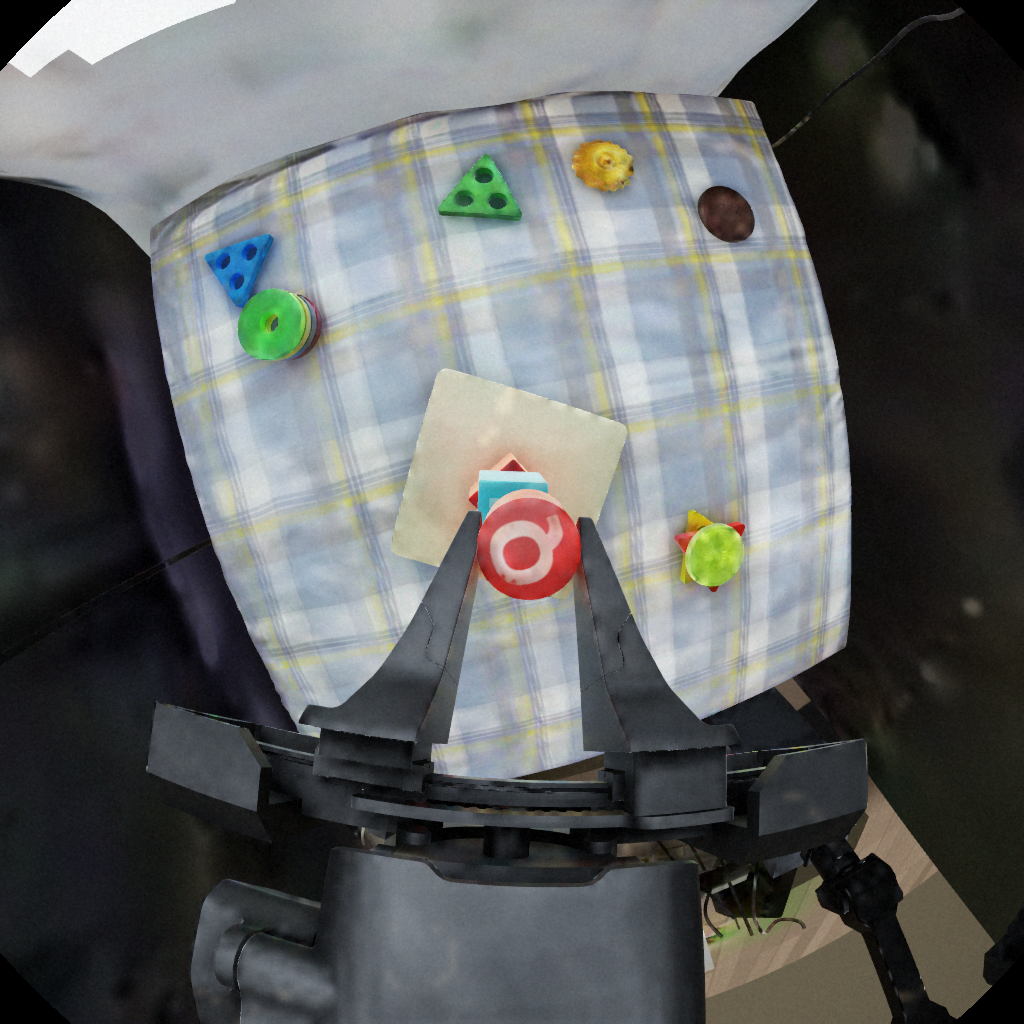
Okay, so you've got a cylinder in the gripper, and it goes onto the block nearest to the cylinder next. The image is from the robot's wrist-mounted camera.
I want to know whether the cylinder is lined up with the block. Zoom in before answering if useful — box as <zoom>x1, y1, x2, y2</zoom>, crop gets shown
<zoom>440, 450, 590, 600</zoom>
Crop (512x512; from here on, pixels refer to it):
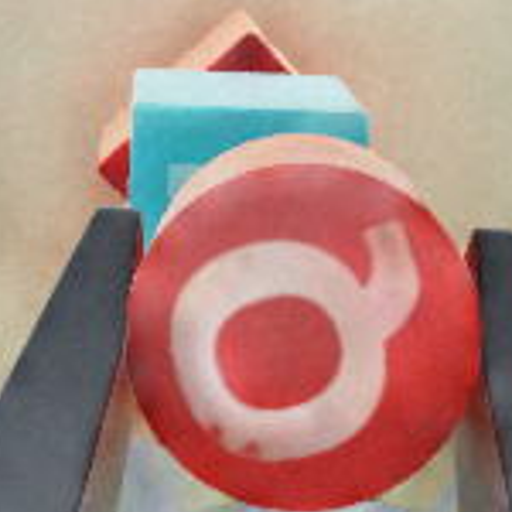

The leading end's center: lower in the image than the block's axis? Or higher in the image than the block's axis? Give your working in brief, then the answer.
Leading end at (298, 282), block at (246, 226)
Gap along the axis ≈ 32.8 mm
Pushed straight on, it lands at (273, 208)
Its miss has a component of 17.5 px up in the image
Scale that way ≈ 7.99 px/mm
Offset = 17.5 / 7.99 = 2.2 mm
Final answer: higher

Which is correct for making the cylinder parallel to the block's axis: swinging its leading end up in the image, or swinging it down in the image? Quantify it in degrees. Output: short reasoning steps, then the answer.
Leading end at (298, 282)
20 mm back along its center line: (301, 323)
If it were straight, that would be at (319, 343)
The difference has a component of 20.0 px up in the image
At about 10.65 px/mm, that's 20.0 / 10.65 = 1.9 mm
Its tail end leans asin(1.9 / 20) = 5° that way, so its leading end points down in the image
Final answer: up, 5 degrees

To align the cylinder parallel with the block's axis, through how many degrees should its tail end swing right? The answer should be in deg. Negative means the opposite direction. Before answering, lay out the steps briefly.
Leading end at (298, 282)
20 mm back along its center line: (301, 323)
If it were straight, that would be at (319, 343)
The difference has a component of 17.5 px left
At about 11.14 px/mm, that's 17.5 / 11.14 = 1.6 mm
Its tail end leans asin(1.6 / 20) = 5° that way, so its leading end points right
Final answer: 5

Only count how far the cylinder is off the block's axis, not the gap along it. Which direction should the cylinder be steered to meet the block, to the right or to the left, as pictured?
It should be steered to the left.

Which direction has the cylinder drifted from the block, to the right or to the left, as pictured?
It has drifted to the right.

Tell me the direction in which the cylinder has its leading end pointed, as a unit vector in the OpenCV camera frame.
[0.02, -0.14, 0.99]

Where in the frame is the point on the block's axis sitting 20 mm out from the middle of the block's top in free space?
(257, 269)

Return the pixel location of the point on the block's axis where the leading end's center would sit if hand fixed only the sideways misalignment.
(266, 303)

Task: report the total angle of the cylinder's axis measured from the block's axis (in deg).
7 degrees
